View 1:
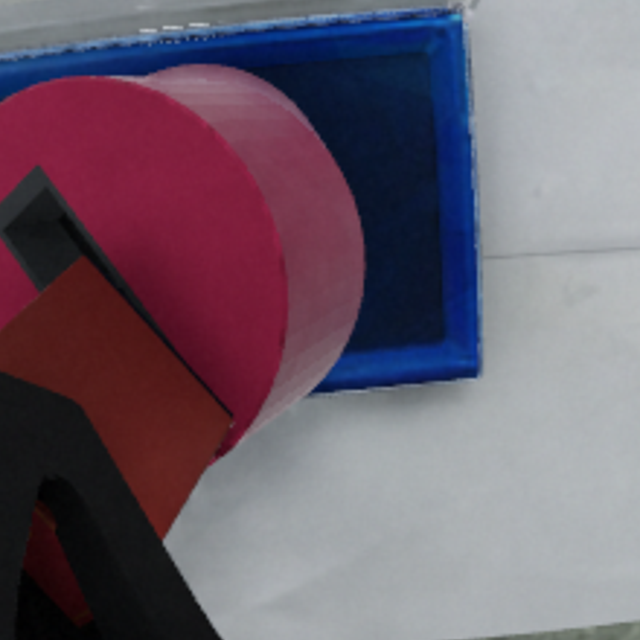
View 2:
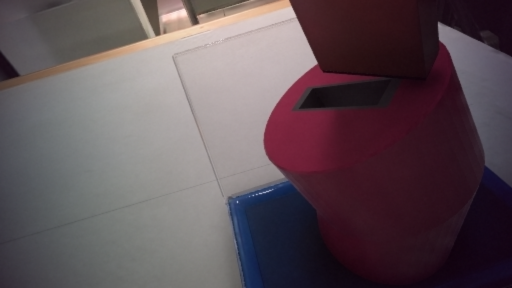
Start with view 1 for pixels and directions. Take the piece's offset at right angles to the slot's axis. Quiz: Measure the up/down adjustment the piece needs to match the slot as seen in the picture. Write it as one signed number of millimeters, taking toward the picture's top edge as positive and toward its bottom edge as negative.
+11.5 mm

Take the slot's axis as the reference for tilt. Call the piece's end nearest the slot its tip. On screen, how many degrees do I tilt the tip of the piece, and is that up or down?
14.7°, down

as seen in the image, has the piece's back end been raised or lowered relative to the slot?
it's been lowered.

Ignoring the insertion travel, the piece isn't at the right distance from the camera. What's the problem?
It's too close to the camera.

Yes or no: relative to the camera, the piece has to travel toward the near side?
No

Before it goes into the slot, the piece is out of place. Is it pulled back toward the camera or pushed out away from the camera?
Pulled back

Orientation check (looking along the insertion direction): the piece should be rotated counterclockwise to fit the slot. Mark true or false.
True

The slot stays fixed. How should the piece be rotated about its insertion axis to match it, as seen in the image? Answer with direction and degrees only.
counterclockwise 1.5 degrees
